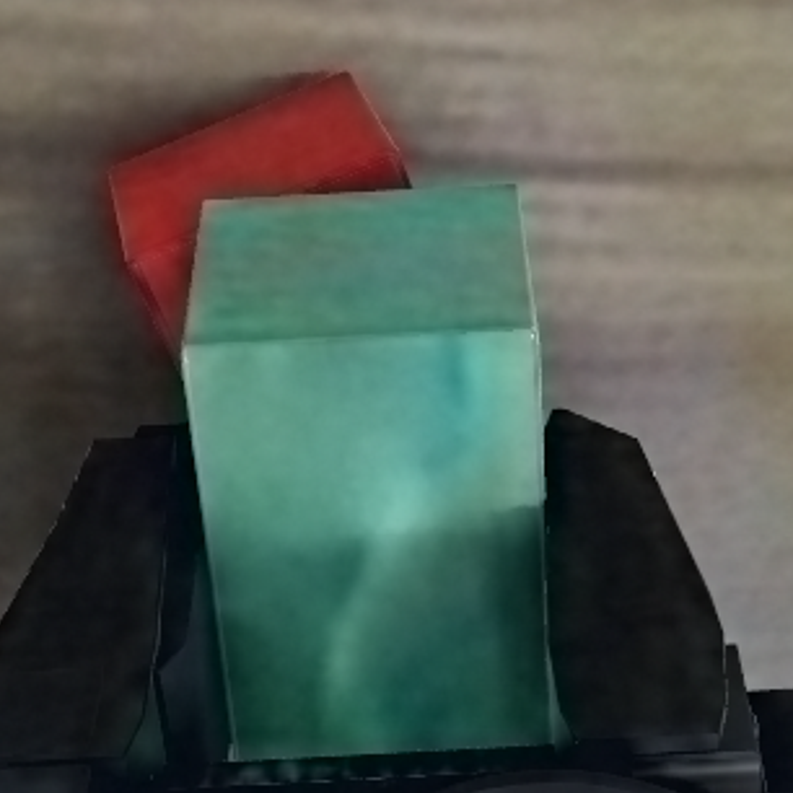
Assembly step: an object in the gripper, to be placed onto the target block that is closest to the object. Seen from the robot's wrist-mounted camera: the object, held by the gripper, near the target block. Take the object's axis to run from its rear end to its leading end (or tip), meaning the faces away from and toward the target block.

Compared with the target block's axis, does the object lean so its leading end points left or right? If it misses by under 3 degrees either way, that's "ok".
Right

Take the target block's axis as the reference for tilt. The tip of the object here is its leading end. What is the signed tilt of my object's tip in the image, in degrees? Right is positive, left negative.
12°

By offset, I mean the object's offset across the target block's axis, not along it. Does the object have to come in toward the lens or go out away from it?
out

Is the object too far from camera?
No

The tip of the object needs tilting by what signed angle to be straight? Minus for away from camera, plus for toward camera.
-2°

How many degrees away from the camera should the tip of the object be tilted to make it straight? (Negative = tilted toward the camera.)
2°

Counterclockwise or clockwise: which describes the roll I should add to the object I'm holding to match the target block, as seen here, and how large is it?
Counterclockwise, 17°.

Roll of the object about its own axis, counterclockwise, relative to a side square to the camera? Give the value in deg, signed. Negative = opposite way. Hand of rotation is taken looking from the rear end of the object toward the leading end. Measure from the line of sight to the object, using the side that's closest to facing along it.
+4

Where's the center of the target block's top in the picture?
(368, 447)

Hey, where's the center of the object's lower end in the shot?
(381, 454)

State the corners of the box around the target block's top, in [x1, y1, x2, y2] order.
[122, 144, 586, 719]

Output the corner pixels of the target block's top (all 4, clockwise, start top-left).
(122, 262), (398, 144), (586, 611), (341, 719)

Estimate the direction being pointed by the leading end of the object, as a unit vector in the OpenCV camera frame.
[-0.03, -0.48, 0.88]

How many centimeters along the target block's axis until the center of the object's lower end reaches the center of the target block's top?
0.77 cm

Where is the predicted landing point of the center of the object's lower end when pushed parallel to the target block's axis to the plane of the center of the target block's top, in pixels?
(368, 423)
